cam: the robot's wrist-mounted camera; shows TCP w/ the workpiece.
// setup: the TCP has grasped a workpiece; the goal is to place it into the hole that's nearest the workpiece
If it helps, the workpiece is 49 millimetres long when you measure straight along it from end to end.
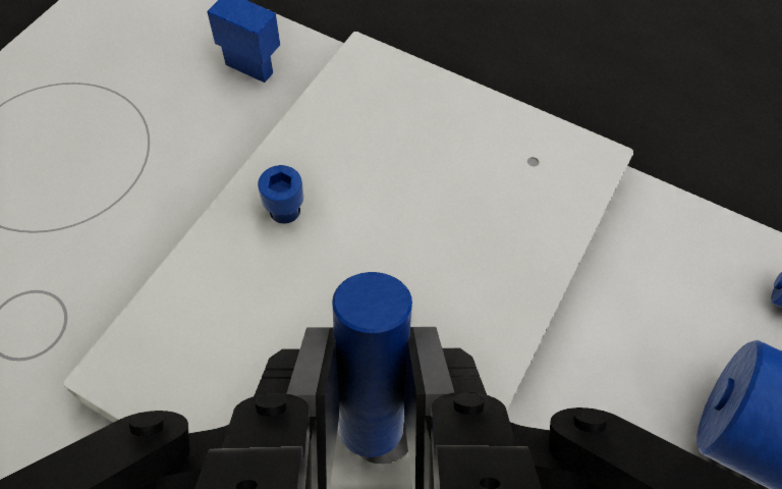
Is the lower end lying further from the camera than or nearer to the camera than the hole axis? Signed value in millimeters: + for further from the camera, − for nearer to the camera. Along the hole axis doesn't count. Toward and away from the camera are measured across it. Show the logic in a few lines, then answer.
Lower end at [370, 428], hole at [382, 429]
Gap along the axis ≈ 6.0 mm
Pushed straight in, it lands at [370, 435]
Its miss has a component of 6.1 px nearer to the camera
Scale that way ≈ 3.93 px/mm
Offset = 6.1 / 3.93 = 1.6 mm
So: -1.6

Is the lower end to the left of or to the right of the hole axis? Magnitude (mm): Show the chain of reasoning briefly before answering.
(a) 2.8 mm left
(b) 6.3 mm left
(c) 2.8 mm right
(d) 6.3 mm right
Lower end at [370, 428], hole at [382, 429]
Gap along the axis ≈ 6.0 mm
Pushed straight in, it lands at [370, 435]
Its miss has a component of 11.2 px to the left
Scale that way ≈ 3.96 px/mm
Offset = 11.2 / 3.96 = 2.8 mm
So: a

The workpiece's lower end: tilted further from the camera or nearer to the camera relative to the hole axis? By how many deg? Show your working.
Lower end at [370, 428]
30 mm back along its center line: [371, 355]
If it were straight, that would be at [370, 387]
The difference has a component of 33.9 px further from the camera
At about 4.47 px/mm, that's 33.9 / 4.47 = 7.6 mm
Its rear end leans asin(7.6 / 30) = 15° that way, so its lower end points nearer to the camera
So: 15 deg nearer
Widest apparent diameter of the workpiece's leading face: 65 px
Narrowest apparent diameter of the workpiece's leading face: 57 px
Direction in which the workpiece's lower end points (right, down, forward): [-0.03, 0.71, 0.71]
